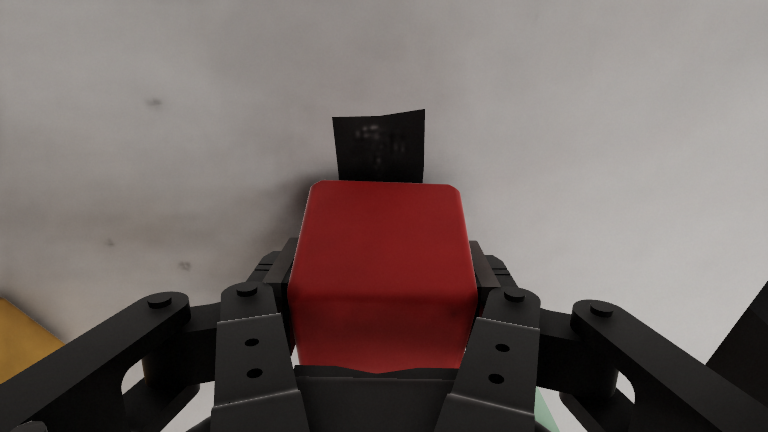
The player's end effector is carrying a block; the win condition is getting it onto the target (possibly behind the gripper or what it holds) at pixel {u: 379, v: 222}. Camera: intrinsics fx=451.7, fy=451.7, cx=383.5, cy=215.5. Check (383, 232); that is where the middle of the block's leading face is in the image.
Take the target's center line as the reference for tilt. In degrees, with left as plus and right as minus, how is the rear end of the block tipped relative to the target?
+12°
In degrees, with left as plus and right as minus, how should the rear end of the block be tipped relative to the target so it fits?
-12°
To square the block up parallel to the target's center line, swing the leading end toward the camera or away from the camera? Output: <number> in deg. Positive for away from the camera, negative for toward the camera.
3
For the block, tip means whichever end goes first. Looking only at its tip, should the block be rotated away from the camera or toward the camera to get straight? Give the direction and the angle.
Away from the camera, 3°
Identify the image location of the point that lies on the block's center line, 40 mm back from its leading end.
(381, 327)
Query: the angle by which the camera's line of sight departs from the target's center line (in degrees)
38 deg
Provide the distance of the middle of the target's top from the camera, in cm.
16.7 cm
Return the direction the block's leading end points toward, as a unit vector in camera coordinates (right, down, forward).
[0.02, -0.66, 0.75]
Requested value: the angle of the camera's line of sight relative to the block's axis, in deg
44 deg
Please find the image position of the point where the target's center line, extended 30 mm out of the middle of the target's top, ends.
(395, 279)
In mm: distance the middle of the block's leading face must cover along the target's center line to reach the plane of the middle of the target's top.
6.7 mm
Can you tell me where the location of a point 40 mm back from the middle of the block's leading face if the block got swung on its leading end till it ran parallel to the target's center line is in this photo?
(407, 318)
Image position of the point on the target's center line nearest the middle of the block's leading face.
(383, 233)
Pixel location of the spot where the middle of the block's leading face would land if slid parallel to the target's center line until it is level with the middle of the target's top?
(380, 220)
